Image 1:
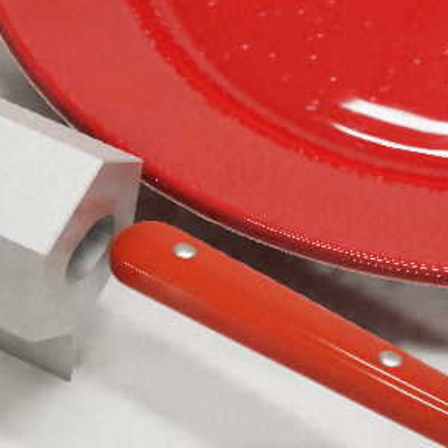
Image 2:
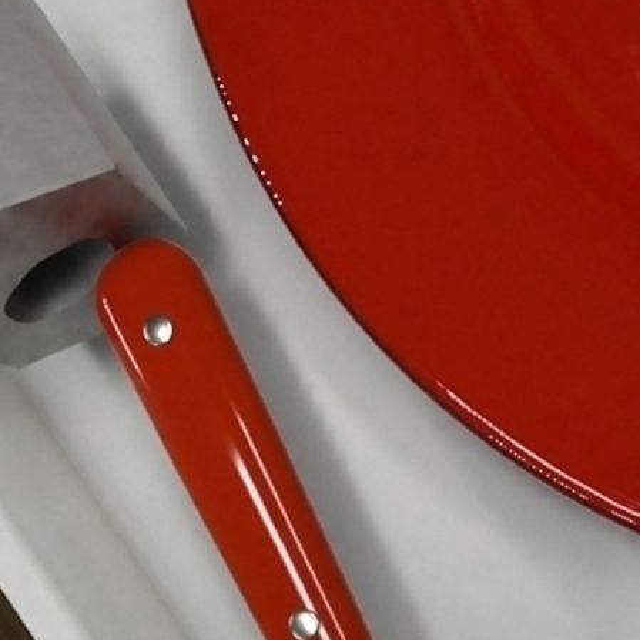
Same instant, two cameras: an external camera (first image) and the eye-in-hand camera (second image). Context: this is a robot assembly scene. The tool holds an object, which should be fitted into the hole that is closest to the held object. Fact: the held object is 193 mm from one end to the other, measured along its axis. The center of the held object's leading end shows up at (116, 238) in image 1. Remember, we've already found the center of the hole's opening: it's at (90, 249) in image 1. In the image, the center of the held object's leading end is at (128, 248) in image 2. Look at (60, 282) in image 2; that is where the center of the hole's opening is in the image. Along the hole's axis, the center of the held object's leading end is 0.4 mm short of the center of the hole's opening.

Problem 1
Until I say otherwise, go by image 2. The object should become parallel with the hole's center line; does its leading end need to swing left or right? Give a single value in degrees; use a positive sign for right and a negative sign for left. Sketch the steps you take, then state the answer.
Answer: Leading end at (128, 248)
50 mm back along its center line: (262, 525)
If it were straight, that would be at (298, 505)
The difference has a component of 40.5 px left
At about 6.32 px/mm, that's 40.5 / 6.32 = 6.4 mm
Its tail end leans asin(6.4 / 50) = 7° that way, so its leading end points right
Answer: -7
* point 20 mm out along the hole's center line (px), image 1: (174, 287)
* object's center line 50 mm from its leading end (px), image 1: (313, 341)
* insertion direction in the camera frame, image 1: [-0.90, -0.38, 0.23]
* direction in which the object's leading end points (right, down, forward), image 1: [-0.85, -0.40, 0.35]
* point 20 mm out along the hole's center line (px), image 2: (128, 385)
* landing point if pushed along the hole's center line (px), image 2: (127, 247)
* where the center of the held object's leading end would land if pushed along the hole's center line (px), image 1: (114, 238)
